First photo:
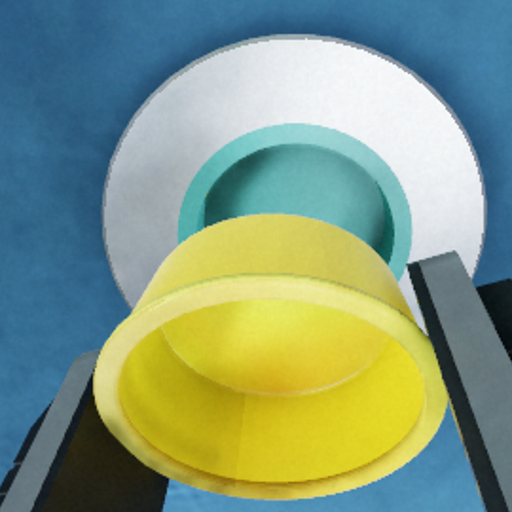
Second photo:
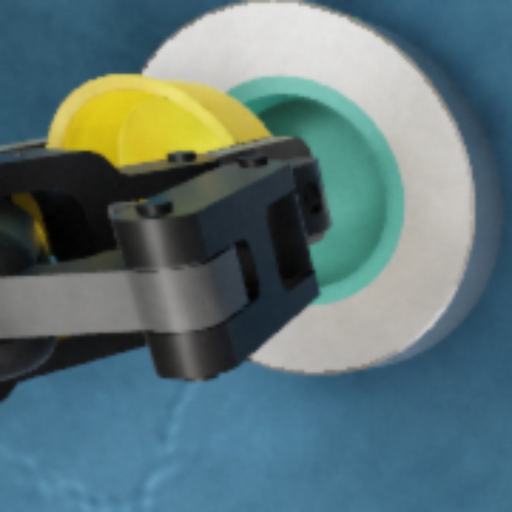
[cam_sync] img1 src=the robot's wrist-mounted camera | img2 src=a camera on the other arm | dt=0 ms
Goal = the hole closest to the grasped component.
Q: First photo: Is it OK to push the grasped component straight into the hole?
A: No. Swing the grasped component's tail end 13° toward the camera, pivoting on its leading end. Move the grasped component 4 mm right. Then slide it straight in.
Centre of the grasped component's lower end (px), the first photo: (276, 315)
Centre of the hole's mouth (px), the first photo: (295, 242)
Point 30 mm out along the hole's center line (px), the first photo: (299, 309)
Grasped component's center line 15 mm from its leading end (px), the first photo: (272, 390)
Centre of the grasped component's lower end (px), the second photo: (206, 179)
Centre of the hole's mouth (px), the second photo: (294, 193)
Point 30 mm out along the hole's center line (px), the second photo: (229, 187)
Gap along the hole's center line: 32 mm
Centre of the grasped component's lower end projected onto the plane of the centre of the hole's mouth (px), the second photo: (278, 185)
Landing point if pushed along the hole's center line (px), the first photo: (278, 241)

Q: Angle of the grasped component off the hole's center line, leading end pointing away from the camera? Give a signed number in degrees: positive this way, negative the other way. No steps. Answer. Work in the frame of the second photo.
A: -5

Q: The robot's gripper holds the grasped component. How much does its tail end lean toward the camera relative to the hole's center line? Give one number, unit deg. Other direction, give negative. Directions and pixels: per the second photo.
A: -5

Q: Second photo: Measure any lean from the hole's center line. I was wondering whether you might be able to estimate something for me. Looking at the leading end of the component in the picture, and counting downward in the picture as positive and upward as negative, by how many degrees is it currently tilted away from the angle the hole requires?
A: -12°

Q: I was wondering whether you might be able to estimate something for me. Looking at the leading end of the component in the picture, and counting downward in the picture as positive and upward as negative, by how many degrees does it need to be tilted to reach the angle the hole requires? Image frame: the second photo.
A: +12°
